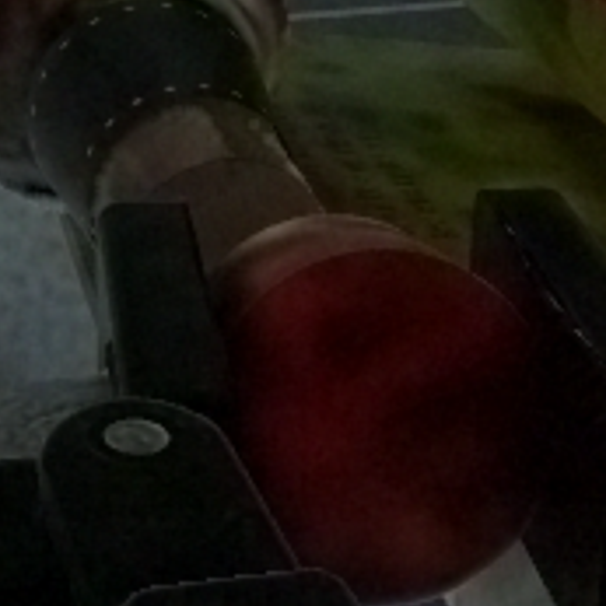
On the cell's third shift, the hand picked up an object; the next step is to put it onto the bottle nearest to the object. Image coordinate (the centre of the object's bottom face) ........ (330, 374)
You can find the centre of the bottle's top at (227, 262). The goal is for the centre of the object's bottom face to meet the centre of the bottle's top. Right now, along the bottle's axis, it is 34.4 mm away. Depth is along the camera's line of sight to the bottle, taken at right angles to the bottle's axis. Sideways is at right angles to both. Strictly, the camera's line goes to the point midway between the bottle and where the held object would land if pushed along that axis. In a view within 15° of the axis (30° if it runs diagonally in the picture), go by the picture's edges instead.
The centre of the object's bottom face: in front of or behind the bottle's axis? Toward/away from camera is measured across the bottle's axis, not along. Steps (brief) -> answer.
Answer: Leading end at (330, 374), bottle at (227, 262)
Gap along the axis ≈ 34.4 mm
Pushed straight on, it lands at (240, 219)
Its miss has a component of 31.3 px toward the viewer
Scale that way ≈ 9.5 px/mm
Offset = 31.3 / 9.5 = 3.3 mm
Answer: in front
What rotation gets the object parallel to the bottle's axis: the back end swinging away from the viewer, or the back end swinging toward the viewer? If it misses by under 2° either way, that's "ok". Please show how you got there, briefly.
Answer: Leading end at (330, 374)
20 mm back along its center line: (382, 419)
If it were straight, that would be at (400, 495)
The difference has a component of 68.1 px toward the viewer
At about 12.22 px/mm, that's 68.1 / 12.22 = 5.6 mm
Its back end leans asin(5.6 / 20) = 16° that way, so its leading end points away from the viewer
Answer: away
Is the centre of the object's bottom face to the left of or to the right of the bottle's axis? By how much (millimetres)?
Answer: right, 3.1 mm
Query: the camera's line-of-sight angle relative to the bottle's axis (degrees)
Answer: 25°
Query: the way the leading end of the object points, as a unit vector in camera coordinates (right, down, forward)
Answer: [-0.06, -0.04, 1.00]
